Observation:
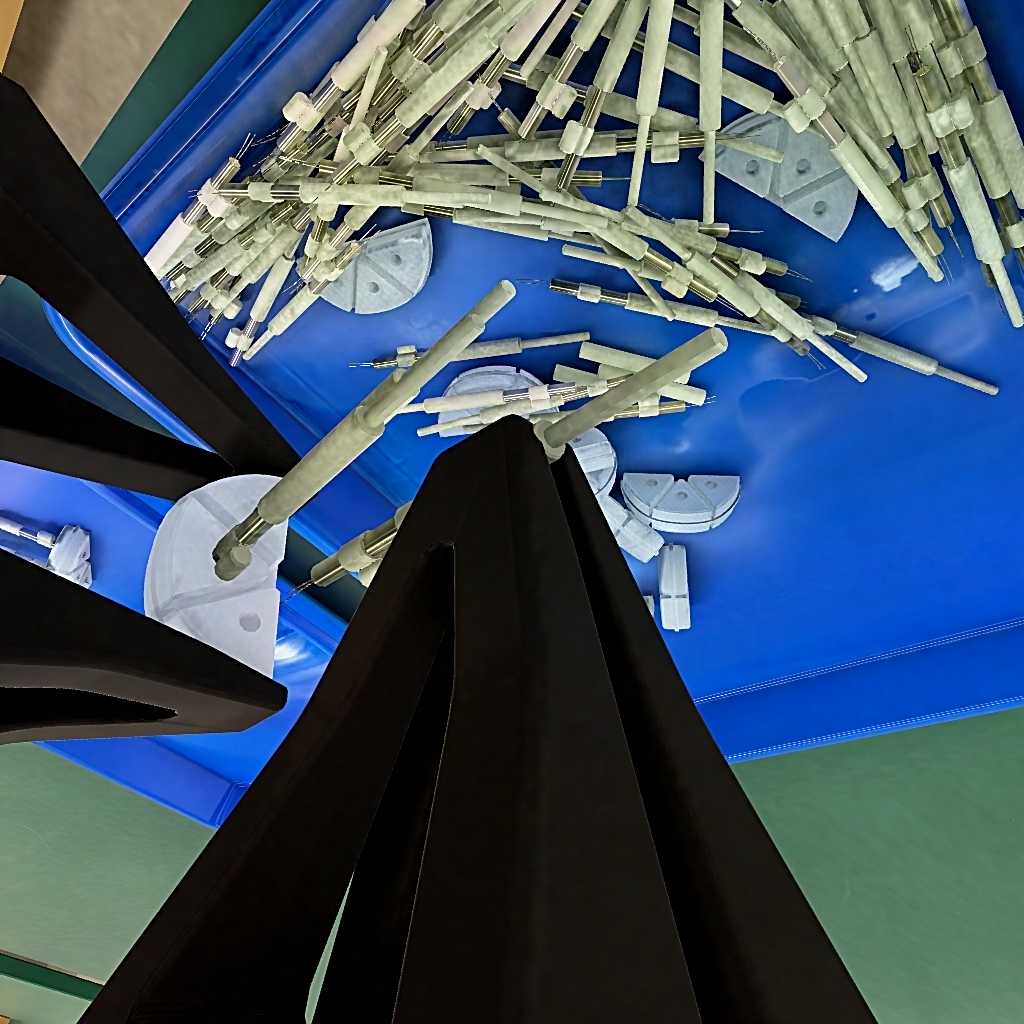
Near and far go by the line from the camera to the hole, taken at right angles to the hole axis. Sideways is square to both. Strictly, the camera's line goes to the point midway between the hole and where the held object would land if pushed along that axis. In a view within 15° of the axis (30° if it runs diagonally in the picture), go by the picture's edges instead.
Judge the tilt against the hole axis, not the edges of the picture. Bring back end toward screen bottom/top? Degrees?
Toward screen top, 4°
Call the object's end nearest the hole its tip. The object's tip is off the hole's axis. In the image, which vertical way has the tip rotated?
Up
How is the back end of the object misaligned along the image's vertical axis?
Tilted down
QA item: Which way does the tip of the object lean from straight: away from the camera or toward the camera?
The tip leans 5° away from the camera.
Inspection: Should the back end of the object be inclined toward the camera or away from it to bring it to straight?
The back end should be inclined 5° away from the camera.
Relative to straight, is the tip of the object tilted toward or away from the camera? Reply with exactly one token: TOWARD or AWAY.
AWAY
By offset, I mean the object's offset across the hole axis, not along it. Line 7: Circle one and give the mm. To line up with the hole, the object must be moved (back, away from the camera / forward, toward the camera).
Forward, toward the camera, 2.5 mm
